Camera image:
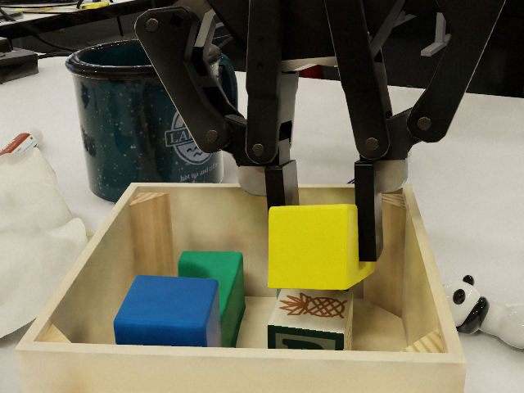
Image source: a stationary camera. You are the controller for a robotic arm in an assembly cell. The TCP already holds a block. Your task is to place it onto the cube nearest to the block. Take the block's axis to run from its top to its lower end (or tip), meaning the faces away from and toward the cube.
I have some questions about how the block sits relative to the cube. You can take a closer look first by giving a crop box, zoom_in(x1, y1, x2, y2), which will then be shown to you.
zoom_in(190, 133, 450, 393)
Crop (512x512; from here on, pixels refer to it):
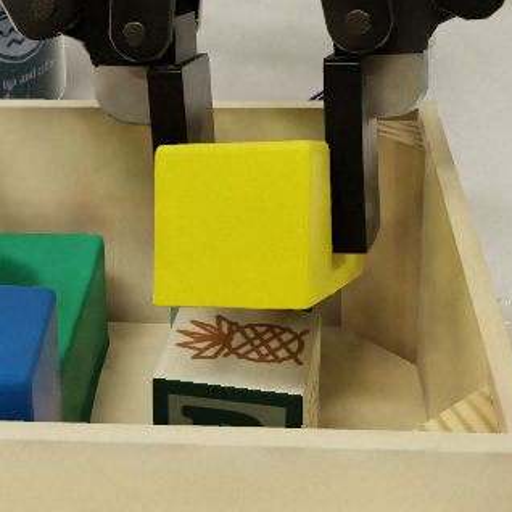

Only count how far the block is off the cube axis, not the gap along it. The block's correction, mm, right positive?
-6 mm

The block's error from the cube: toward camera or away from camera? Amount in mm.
Toward camera, 3 mm.

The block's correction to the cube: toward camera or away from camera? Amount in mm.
Away from camera, 3 mm.

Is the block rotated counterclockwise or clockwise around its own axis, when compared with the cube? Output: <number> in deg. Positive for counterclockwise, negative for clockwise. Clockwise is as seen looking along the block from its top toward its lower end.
-3

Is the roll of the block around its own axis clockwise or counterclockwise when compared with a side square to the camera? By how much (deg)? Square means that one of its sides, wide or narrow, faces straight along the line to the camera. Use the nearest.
Clockwise, 13°

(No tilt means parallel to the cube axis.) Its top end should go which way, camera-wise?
Toward the camera.

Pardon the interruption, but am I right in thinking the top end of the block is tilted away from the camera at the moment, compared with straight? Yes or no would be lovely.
Yes

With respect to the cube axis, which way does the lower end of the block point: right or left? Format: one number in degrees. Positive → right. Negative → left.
1

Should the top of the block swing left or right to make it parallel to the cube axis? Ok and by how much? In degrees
Right, 1°

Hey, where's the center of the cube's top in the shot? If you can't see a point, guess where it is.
(239, 342)

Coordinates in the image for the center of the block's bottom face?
(266, 289)

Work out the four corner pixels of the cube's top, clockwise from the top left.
(182, 296), (324, 311), (304, 395), (147, 377)

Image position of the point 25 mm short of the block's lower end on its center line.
(264, 162)

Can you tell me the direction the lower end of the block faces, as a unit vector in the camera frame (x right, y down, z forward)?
[0.02, 1.00, -0.01]

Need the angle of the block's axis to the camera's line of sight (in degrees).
83°

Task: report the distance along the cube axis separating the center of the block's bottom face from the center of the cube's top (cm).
1.4 cm

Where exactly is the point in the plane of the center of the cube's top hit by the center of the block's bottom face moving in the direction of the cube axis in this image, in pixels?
(266, 351)

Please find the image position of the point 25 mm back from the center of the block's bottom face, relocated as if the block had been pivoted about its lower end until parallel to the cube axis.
(267, 175)
